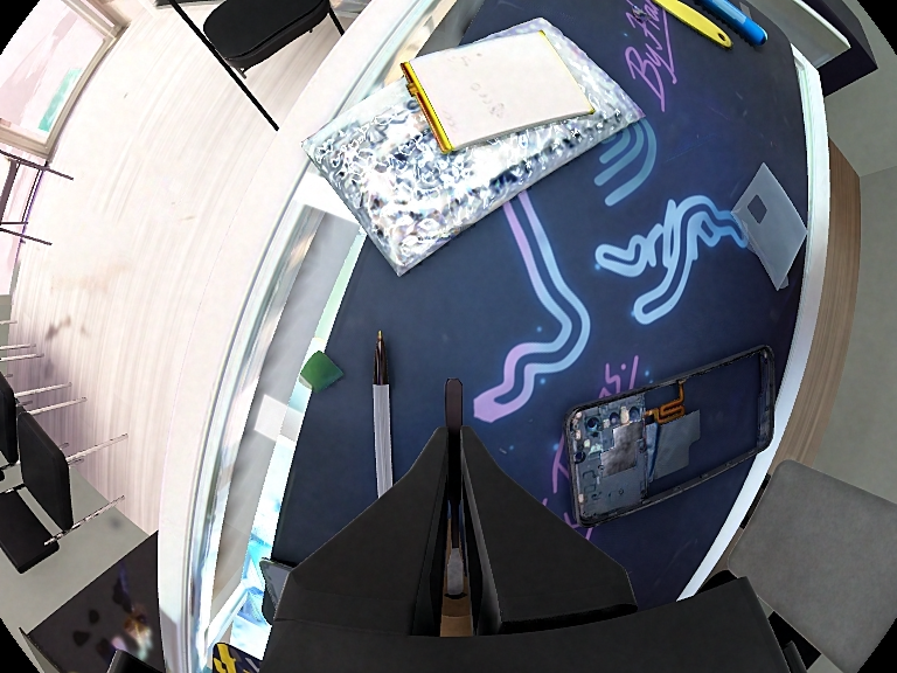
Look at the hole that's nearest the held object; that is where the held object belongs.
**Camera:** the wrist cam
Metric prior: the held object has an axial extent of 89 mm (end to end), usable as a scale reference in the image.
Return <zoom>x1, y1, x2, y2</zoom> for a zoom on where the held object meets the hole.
<zoom>400, 510, 520, 630</zoom>
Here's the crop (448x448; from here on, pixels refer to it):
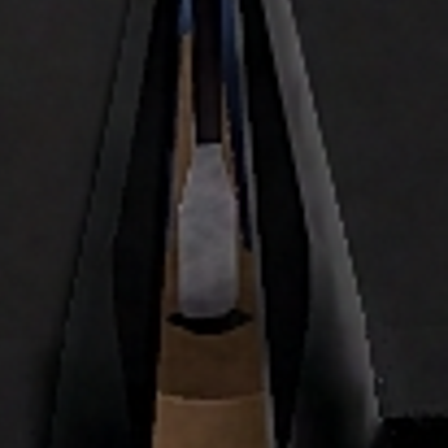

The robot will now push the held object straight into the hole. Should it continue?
Yes. It's lined up and straight, so push it straight in.

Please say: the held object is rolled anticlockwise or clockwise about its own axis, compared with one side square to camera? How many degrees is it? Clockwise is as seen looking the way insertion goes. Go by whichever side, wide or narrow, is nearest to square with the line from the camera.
Hard to tell from this view: probably between 9 deg anticlockwise and 38 deg anticlockwise. A closer look or another angle would help.
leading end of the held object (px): (208, 316)
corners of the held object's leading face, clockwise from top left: (180, 319), (235, 311), (236, 313), (181, 321)
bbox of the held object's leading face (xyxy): [180, 311, 236, 321]
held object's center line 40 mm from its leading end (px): (206, 19)
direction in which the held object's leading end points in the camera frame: [0.01, 1.00, 0.06]
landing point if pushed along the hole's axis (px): (208, 317)
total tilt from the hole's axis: 1 deg
